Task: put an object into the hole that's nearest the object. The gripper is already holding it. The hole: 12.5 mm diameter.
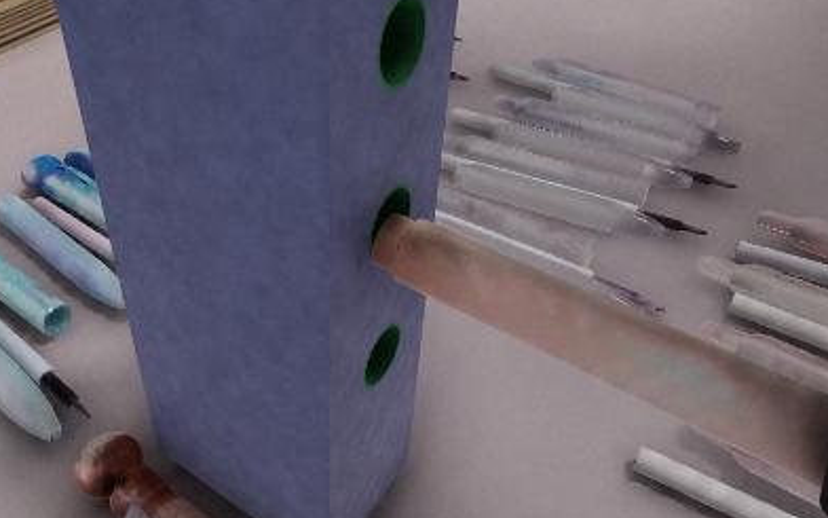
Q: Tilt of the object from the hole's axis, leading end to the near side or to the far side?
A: Near side
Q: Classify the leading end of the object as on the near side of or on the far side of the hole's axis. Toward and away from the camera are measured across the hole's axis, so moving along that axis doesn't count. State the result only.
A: Near side
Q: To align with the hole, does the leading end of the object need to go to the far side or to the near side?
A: Far side
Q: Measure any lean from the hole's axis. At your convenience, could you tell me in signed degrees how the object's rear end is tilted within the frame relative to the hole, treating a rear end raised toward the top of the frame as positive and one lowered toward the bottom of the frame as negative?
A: -3.0°
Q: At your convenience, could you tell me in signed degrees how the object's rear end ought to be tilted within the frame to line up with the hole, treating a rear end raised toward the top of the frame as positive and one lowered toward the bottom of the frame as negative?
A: +3.0°
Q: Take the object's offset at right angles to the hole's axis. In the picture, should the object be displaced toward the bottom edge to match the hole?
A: No
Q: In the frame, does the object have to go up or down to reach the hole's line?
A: It has to go up in the frame.
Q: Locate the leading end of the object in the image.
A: [386, 238]
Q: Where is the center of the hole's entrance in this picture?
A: [391, 223]
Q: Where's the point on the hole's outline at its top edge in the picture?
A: [405, 188]
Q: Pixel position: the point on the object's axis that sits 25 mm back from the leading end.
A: [530, 305]
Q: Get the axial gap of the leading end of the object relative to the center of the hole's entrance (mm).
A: 1.2
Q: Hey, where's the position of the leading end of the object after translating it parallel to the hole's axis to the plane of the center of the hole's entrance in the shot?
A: [380, 236]
